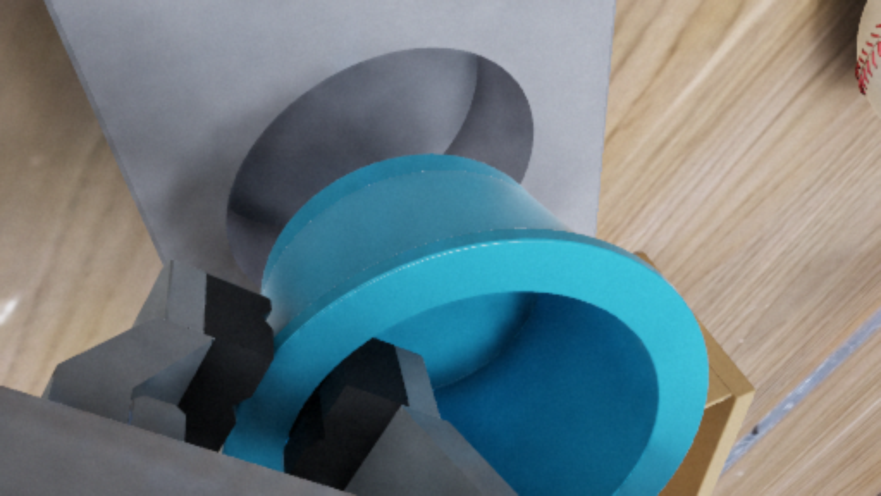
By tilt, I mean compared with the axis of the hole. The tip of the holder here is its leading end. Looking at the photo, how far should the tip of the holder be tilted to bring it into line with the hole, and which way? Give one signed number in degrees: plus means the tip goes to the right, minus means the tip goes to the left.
-5°
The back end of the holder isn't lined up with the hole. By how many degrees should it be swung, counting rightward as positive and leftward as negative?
+5°
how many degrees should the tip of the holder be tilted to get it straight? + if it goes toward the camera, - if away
+15°
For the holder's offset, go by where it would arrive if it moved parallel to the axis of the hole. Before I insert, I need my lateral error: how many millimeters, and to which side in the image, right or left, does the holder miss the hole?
6 mm, left
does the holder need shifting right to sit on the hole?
yes
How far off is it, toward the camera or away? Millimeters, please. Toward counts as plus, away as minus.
-1 mm
